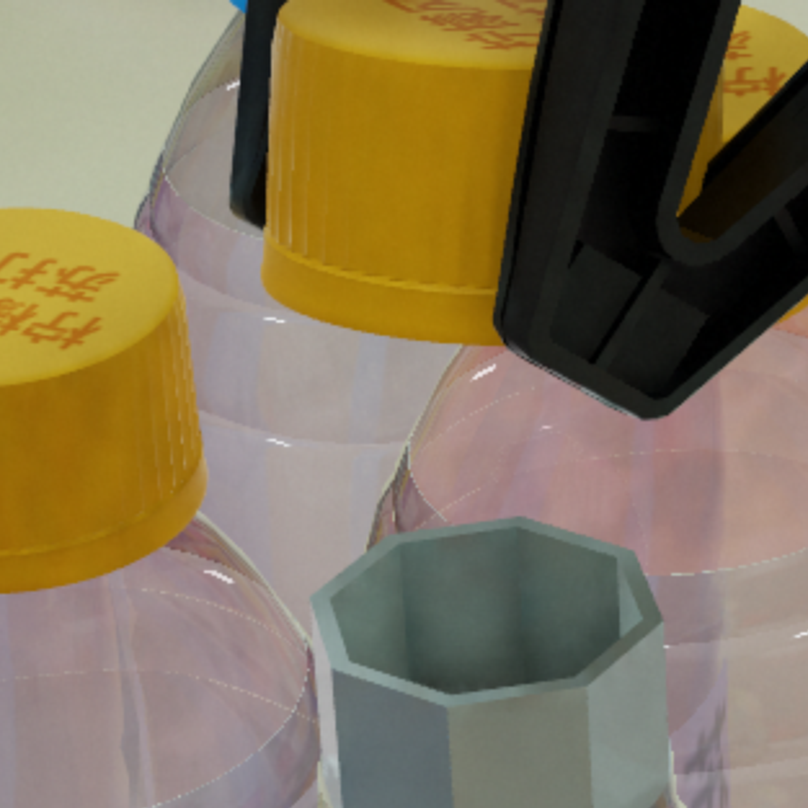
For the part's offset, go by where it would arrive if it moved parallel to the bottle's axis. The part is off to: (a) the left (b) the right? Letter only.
b
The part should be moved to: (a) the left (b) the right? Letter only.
a
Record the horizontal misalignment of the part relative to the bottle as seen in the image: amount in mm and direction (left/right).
1.7 mm right
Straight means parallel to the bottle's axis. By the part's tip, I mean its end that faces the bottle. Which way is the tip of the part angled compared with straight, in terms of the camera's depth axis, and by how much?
Toward the camera, 13°
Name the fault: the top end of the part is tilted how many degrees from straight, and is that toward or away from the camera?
13 degrees away from the camera
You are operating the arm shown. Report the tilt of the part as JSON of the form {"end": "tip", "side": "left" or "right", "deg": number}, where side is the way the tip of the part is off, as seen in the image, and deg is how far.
{"end": "tip", "side": "left", "deg": 5}
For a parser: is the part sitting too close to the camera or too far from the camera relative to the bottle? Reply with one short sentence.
It is too close to the camera.
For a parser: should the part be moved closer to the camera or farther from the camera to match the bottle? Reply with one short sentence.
It should be moved farther from the camera.
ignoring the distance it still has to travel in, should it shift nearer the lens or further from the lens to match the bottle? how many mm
further from the lens, 3.4 mm
